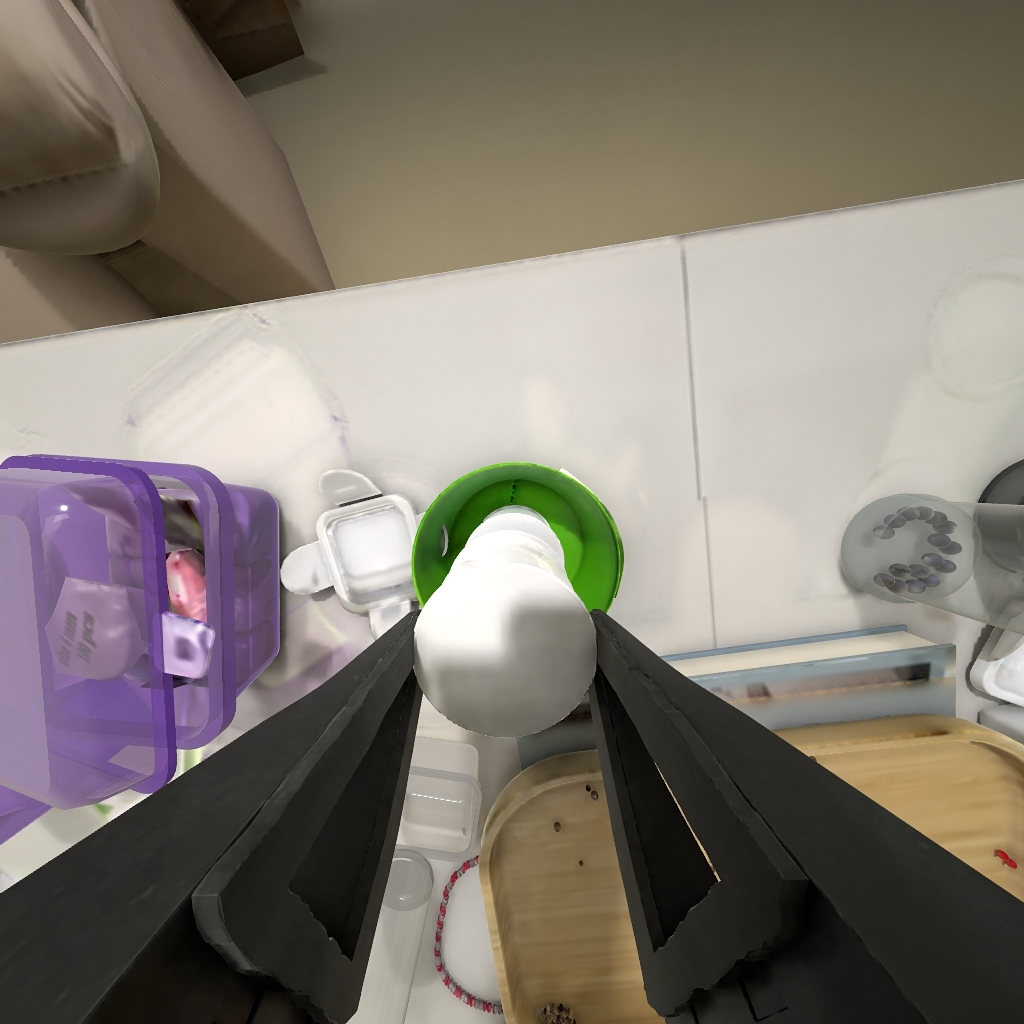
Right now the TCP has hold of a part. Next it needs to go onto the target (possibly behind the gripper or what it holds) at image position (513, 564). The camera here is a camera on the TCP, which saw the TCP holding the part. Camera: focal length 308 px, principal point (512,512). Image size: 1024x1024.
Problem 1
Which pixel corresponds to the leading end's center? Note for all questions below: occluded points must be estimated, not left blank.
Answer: (507,588)
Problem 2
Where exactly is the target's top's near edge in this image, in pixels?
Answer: (517,512)
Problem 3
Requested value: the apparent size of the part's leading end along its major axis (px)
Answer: 120
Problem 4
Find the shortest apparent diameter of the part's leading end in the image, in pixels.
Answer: 114
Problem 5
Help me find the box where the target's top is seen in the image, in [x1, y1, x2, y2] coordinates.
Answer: [462, 512, 565, 613]
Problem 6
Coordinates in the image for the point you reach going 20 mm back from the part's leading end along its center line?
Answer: (506,610)
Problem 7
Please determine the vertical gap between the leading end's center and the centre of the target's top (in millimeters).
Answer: 22
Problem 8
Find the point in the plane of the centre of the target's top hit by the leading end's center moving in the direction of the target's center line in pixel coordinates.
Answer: (509,572)
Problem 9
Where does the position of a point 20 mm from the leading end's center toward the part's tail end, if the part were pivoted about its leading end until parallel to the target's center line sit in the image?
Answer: (505,609)
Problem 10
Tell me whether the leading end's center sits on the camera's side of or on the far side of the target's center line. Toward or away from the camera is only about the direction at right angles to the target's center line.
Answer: Far side
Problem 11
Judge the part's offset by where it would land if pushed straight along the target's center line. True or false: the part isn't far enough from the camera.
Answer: False
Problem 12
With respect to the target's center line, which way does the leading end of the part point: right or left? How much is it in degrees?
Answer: 1° left
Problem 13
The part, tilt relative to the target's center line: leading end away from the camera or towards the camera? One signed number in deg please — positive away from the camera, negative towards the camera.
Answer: -1
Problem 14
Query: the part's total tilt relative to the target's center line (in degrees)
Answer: 2
